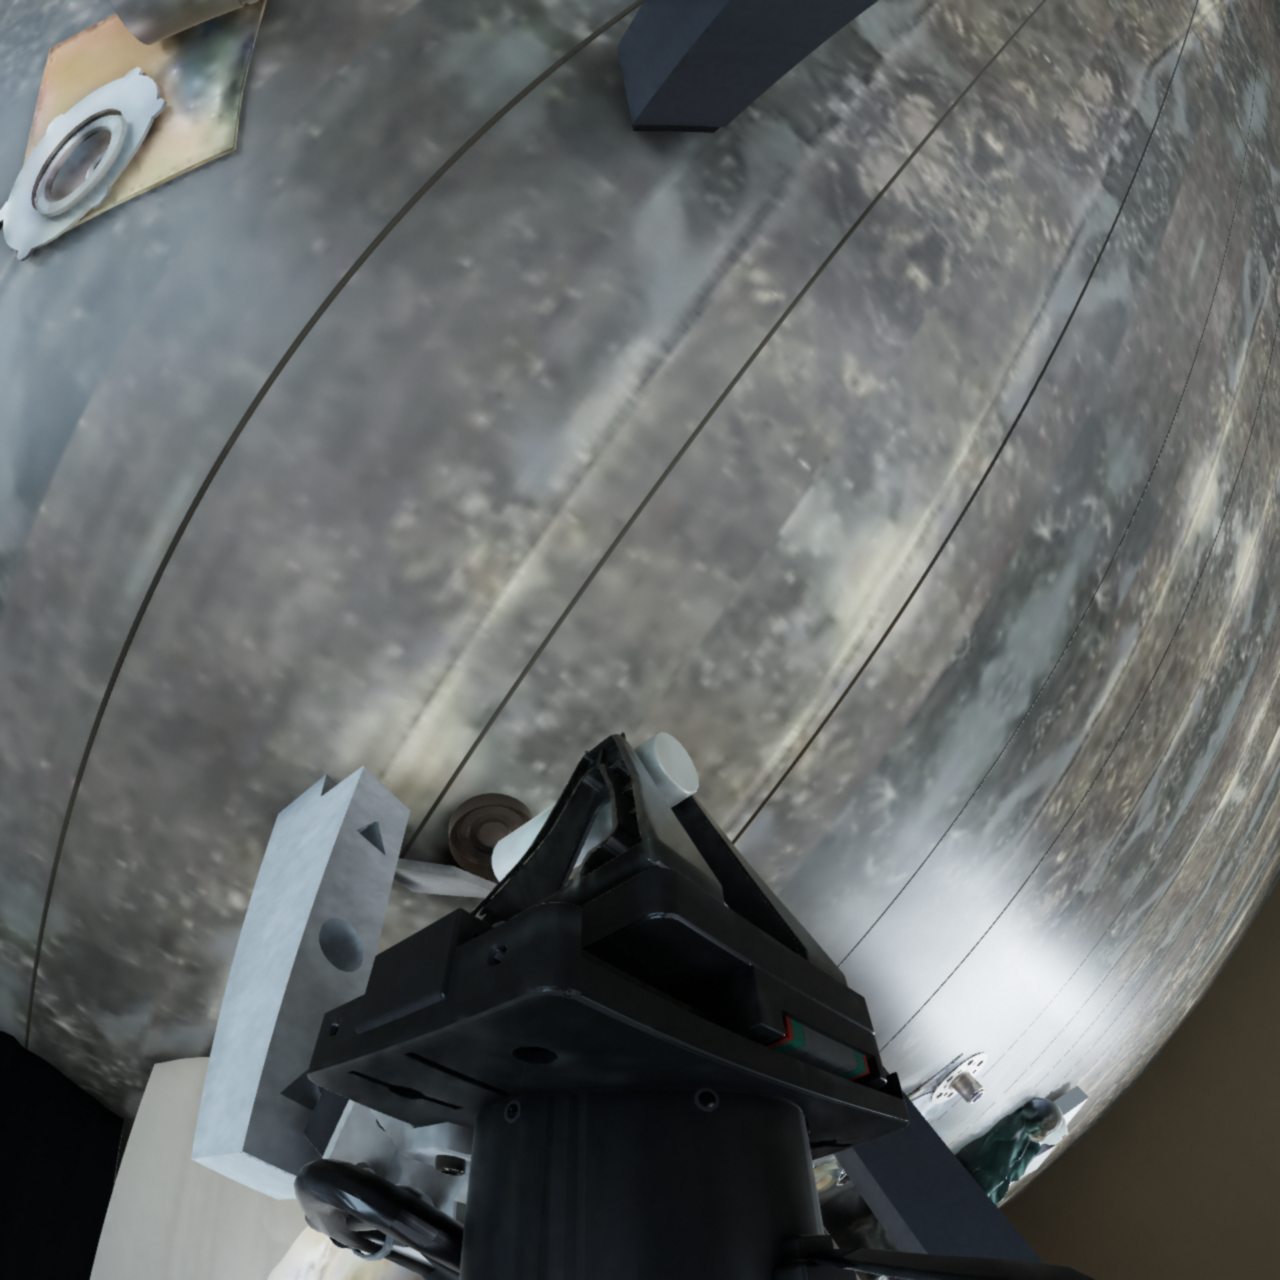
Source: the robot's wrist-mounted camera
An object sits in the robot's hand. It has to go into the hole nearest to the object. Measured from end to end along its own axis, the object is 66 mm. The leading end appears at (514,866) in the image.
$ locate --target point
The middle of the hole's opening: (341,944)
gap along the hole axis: 78.9 mm
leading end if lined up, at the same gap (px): (501,855)

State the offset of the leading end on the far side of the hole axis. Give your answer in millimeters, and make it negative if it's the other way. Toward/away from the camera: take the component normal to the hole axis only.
3.3

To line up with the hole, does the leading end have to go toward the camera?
yes

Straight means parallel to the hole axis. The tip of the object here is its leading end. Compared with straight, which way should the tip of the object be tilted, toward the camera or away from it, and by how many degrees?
Toward the camera, 12°

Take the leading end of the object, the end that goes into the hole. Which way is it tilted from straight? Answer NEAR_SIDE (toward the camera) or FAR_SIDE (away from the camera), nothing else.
FAR_SIDE

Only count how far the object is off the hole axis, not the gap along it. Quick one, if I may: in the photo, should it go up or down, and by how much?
Up, 5.0 mm

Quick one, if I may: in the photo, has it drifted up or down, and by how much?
Down, 5.0 mm
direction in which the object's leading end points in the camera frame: [-0.75, 0.57, 0.33]
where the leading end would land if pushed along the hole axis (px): (354,953)
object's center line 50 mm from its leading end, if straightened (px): (647,788)
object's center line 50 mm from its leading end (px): (635,794)
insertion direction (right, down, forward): [-0.82, 0.55, 0.13]
